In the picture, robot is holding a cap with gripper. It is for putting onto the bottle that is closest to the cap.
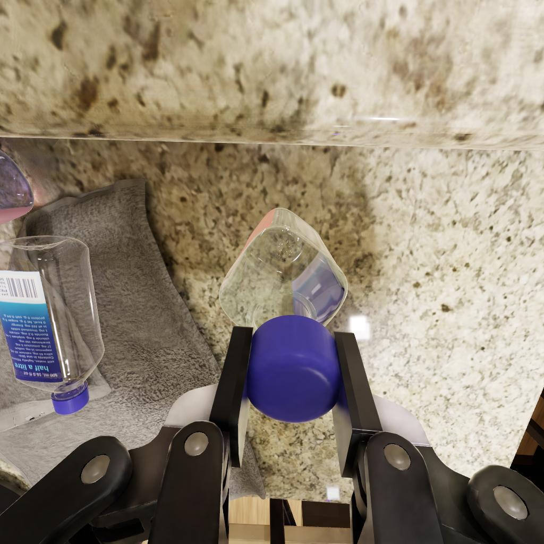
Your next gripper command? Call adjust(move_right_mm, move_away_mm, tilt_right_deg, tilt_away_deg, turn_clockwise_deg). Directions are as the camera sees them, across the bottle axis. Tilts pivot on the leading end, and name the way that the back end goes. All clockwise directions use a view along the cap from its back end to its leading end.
adjust(-4.1, 0.6, 1, -6, 0)
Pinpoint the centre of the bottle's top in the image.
[281, 340]
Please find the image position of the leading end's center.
[292, 350]
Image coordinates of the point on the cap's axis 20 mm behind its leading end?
[292, 395]
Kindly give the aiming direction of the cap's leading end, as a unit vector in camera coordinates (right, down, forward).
[0.06, -0.42, 0.90]
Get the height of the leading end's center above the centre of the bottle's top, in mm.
7.3 mm
